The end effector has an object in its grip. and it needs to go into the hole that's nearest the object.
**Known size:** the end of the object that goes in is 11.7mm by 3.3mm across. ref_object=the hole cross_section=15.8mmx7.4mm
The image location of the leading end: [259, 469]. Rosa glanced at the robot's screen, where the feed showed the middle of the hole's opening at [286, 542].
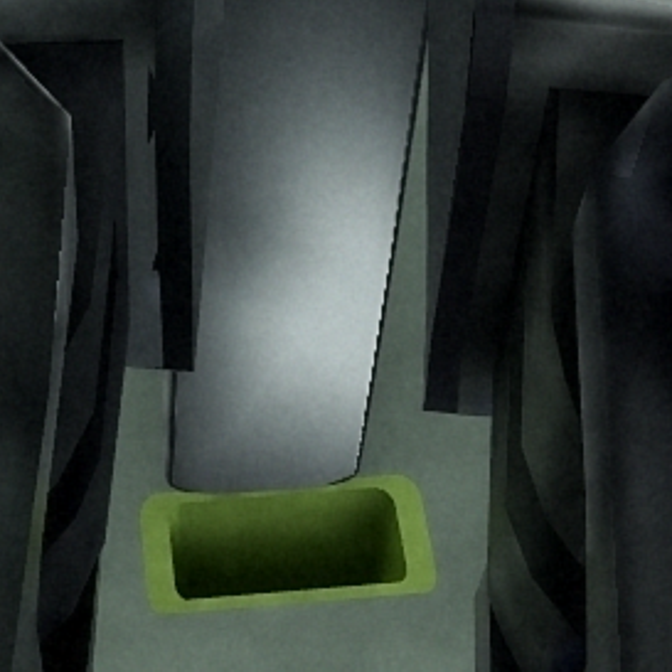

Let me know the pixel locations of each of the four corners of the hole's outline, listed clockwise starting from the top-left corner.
[166, 504], [391, 486], [409, 581], [176, 600]

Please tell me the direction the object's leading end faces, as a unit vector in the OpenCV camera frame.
[-0.03, 0.76, 0.65]

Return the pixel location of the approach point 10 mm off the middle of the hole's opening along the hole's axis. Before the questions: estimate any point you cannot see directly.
[293, 461]

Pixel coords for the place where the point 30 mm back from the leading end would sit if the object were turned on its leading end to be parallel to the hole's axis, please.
[281, 127]

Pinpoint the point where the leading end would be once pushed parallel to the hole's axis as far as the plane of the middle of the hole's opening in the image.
[246, 668]

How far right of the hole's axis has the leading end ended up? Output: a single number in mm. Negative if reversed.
-2.0

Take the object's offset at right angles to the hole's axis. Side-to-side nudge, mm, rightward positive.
2.0 mm

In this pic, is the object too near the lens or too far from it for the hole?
Too near

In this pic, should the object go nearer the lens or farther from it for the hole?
Farther

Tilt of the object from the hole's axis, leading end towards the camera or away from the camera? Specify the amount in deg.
Towards, 4°

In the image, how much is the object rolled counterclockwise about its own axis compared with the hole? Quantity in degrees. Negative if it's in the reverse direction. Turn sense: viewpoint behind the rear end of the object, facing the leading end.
0

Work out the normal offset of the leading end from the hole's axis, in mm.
9.7 mm
